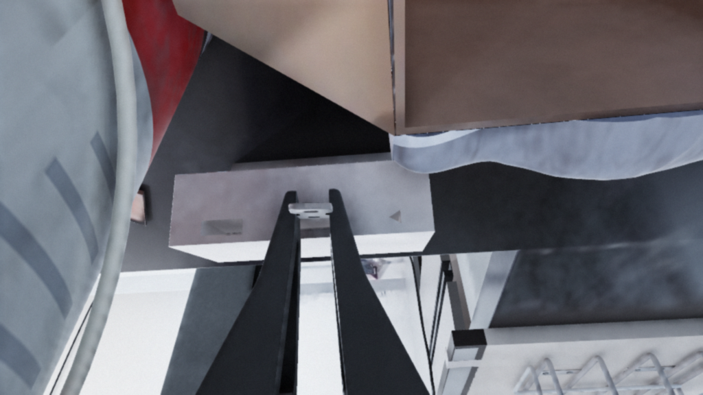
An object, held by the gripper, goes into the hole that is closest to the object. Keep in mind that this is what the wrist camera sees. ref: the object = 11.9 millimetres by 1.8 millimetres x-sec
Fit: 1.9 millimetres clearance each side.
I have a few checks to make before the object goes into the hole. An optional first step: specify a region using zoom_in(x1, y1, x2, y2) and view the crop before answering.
zoom_in(260, 140, 380, 260)
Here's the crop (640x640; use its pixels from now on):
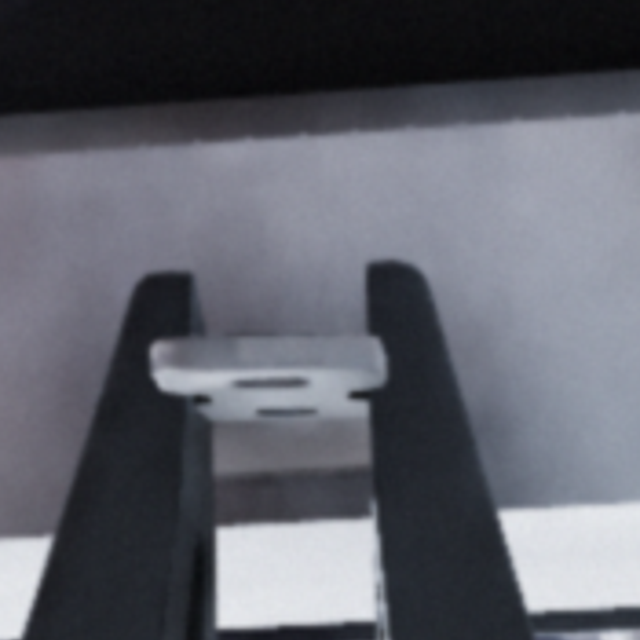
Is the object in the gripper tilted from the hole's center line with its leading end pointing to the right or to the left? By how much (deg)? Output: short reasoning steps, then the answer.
Leading end at (290, 406)
30 mm back along its center line: (271, 367)
If it were straight, that would be at (196, 271)
The difference has a component of 75.6 px to the right
At about 18.85 px/mm, that's 75.6 / 18.85 = 4.0 mm
Its back end leans asin(4.0 / 30) = 8° that way, so its leading end points to the left
=> left, 8°
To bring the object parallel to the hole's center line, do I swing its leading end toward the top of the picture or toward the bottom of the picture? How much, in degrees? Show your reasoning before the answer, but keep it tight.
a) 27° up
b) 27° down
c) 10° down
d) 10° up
Leading end at (290, 406)
30 mm back along its center line: (271, 367)
If it were straight, that would be at (196, 271)
The difference has a component of 93.9 px toward the bottom of the picture
At about 18.33 px/mm, that's 93.9 / 18.33 = 5.1 mm
Its back end leans asin(5.1 / 30) = 10° that way, so its leading end points toward the top of the picture
=> c
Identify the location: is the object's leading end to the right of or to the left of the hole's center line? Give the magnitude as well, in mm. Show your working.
Leading end at (290, 406), hole at (255, 437)
Gap along the axis ≈ 4.7 mm
Pushed straight in, it lands at (302, 422)
Its miss has a component of 46.6 px to the right
Scale that way ≈ 14.44 px/mm
Offset = 46.6 / 14.44 = 3.2 mm
=> right, 3.2 mm
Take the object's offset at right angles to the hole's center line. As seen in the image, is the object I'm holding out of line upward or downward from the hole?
upward
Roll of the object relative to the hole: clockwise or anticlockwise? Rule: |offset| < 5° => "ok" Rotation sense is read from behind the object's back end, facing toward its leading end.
ok
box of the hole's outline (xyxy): [141, 390, 371, 484]
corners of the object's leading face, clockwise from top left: (212, 394), (368, 390), (369, 417), (212, 421)
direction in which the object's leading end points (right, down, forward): [-0.06, 0.11, 0.99]
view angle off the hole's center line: 17°
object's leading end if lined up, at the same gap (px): (242, 421)
